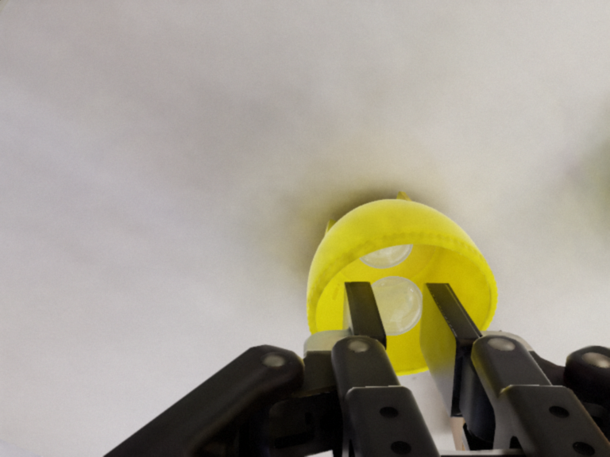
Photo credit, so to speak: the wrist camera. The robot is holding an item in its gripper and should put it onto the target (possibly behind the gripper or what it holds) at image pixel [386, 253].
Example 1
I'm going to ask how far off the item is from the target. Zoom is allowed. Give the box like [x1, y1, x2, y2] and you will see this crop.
[320, 220, 470, 370]
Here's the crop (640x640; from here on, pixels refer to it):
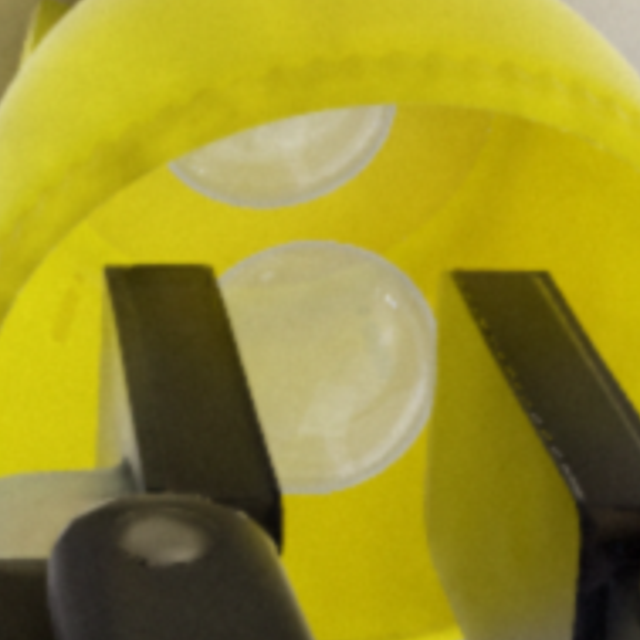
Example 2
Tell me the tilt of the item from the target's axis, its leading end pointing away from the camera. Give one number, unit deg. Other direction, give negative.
9
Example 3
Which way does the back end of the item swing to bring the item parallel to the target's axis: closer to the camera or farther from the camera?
farther
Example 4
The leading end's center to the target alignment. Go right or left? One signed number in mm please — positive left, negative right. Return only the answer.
-2.8
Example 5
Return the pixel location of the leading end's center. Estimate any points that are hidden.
(300, 349)
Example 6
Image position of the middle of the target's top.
(283, 141)
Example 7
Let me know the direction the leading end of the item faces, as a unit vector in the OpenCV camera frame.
[-0.02, -0.45, 0.89]
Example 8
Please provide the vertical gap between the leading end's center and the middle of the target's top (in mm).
22.6 mm
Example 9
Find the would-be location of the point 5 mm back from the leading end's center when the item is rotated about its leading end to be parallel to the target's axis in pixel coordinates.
(313, 398)
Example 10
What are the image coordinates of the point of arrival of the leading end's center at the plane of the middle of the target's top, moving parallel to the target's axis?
(249, 152)
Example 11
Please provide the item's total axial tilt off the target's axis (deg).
9°
